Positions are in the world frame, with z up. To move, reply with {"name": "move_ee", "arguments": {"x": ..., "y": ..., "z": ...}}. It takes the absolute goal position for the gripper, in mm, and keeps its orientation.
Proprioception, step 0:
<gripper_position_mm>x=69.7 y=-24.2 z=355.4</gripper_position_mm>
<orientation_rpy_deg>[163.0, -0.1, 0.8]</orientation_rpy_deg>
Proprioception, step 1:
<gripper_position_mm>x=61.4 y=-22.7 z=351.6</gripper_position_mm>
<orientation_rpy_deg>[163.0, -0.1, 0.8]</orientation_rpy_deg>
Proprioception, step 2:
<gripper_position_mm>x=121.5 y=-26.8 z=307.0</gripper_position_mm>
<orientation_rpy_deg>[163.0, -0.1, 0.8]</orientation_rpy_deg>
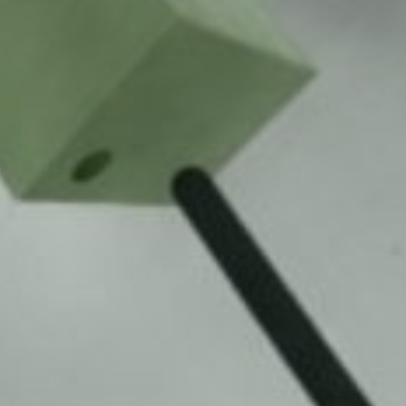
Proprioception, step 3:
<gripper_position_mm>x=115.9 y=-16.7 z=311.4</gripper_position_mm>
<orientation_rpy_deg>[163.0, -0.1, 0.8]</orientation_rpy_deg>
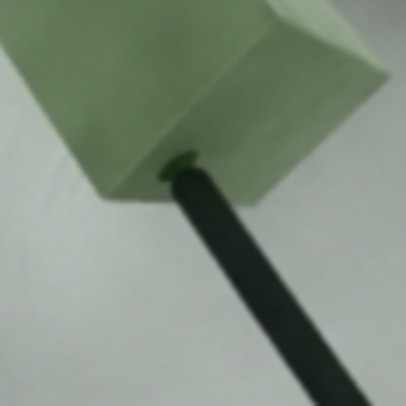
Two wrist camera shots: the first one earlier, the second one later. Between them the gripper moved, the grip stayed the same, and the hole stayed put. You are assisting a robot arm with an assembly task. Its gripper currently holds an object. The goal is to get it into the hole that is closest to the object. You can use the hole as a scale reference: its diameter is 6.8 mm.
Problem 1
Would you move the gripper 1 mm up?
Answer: {"name": "move_ee", "arguments": {"x": 115.9, "y": -16.7, "z": 312.4}}
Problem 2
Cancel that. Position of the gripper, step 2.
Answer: x=121.5 y=-26.8 z=307.0
